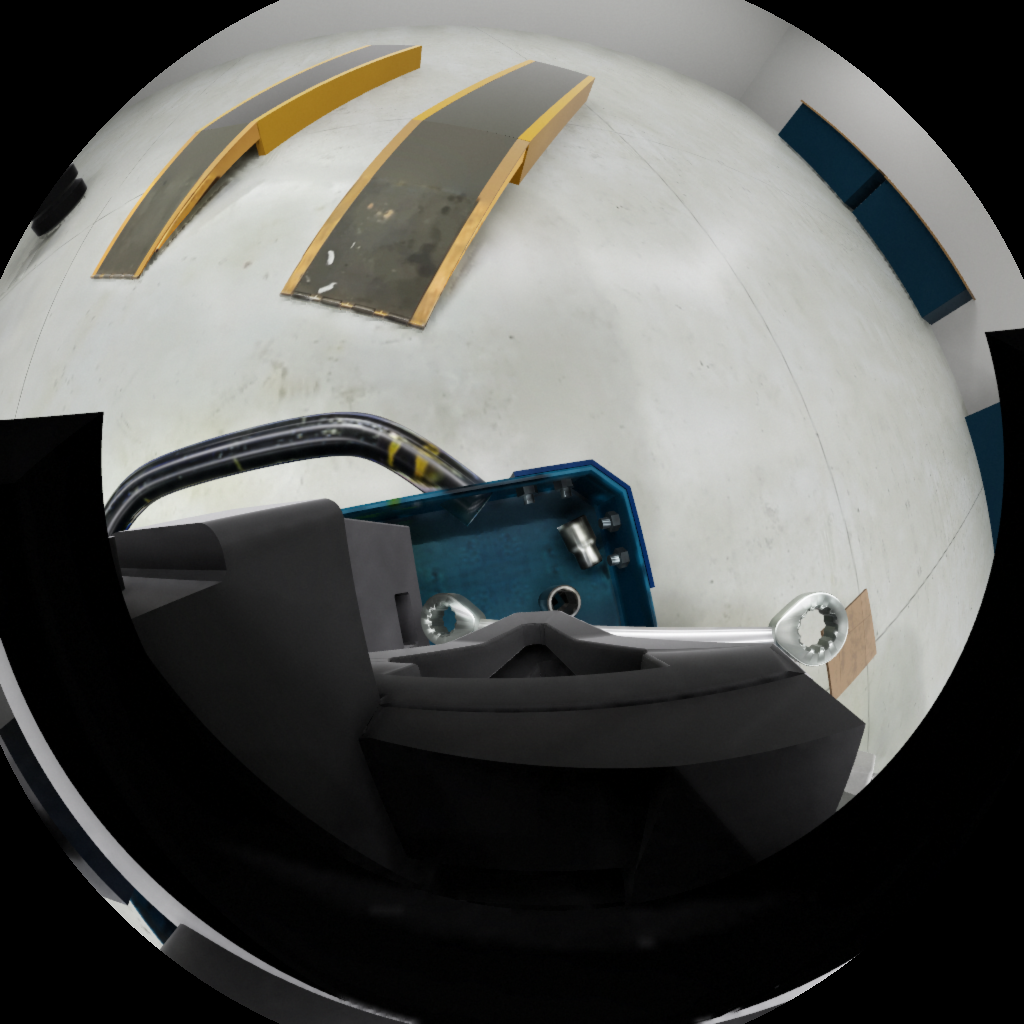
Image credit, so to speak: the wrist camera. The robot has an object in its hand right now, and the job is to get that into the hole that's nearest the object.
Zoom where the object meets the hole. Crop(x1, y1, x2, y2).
crop(330, 560, 490, 720)
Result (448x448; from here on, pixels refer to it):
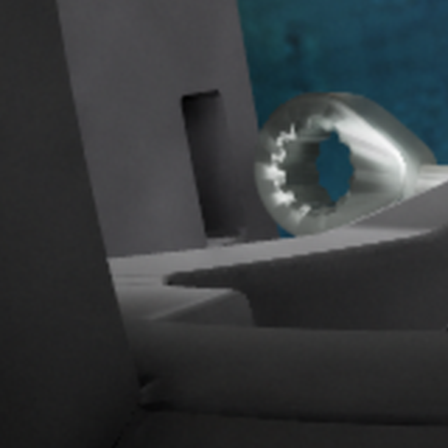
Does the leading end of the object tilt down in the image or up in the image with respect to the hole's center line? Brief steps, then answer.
Leading end at (271, 159)
20 mm back along its center line: (419, 175)
If it were straight, that would be at (426, 138)
The difference has a component of 35.3 px down in the image
At about 8.97 px/mm, that's 35.3 / 8.97 = 3.9 mm
Its tail end leans asin(3.9 / 20) = 11° that way, so its leading end points up in the image
Final answer: Up
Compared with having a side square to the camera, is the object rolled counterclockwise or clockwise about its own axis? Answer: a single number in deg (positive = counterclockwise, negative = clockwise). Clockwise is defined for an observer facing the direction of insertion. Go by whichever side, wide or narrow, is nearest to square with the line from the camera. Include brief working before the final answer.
Across its leading end, its midline runs from (269, 199) to (273, 119)
Square to the camera, that would run from (267, 199) to (275, 119)
So it's rolled about 5° counterclockwise
Final answer: 5
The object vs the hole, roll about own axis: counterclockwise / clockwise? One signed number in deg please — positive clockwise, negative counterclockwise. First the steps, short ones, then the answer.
Across its leading end, its midline runs from (269, 199) to (273, 119)
Matched to the hole, that would run from (272, 198) to (270, 119)
So it's rolled about 8° clockwise
Final answer: 8
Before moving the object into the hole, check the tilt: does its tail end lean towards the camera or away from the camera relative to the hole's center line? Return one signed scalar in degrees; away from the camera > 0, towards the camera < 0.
-7
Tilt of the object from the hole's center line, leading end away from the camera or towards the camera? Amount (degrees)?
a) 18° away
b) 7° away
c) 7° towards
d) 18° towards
b
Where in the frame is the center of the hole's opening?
(214, 167)
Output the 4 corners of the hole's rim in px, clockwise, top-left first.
(179, 96), (221, 89), (248, 234), (208, 250)
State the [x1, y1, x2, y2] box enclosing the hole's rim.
[179, 89, 248, 250]
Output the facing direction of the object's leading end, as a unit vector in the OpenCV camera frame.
[-0.92, 0.04, 0.40]
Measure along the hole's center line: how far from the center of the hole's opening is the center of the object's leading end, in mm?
8.4 mm
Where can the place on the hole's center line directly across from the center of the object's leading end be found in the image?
(273, 160)
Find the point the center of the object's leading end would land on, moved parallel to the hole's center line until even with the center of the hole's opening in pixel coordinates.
(212, 166)
